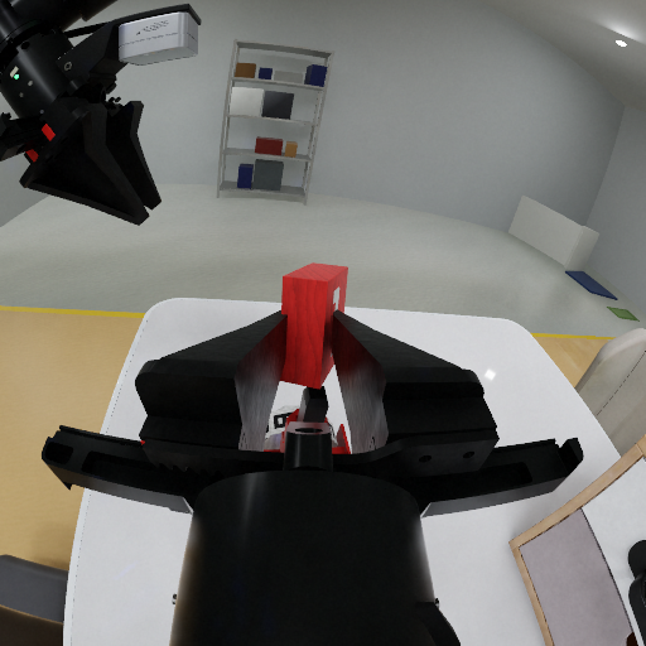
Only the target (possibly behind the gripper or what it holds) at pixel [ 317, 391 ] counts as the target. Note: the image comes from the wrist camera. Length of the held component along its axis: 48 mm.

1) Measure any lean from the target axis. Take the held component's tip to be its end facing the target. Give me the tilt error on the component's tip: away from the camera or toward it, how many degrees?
Toward the camera, 16°
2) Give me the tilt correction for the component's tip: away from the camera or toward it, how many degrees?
Away from the camera, 16°
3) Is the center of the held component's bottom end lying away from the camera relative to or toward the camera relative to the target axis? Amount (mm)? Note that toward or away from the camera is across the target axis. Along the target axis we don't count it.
4.8 mm away
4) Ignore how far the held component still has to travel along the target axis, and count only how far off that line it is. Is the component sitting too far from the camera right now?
Yes
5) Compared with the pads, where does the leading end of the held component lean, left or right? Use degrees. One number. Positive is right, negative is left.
-1
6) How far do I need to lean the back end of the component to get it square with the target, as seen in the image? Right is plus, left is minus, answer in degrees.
8°
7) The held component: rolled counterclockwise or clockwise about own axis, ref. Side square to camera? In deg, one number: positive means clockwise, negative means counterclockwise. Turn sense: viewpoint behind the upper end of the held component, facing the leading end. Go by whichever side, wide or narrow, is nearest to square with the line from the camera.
16
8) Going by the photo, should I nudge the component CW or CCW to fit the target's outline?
Nudge it 23° CCW.
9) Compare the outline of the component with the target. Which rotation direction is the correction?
Counterclockwise
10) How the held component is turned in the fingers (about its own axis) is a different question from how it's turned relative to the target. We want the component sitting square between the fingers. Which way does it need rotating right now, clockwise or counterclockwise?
It needs rotating counterclockwise, by 17°.
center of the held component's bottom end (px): (312, 366)
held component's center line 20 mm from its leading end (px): (315, 329)
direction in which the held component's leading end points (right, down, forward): [-0.07, 0.94, 0.33]
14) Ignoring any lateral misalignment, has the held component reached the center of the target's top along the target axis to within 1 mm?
no
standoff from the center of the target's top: 11.9 mm
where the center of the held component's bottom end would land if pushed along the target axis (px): (309, 382)
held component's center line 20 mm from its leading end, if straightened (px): (319, 335)
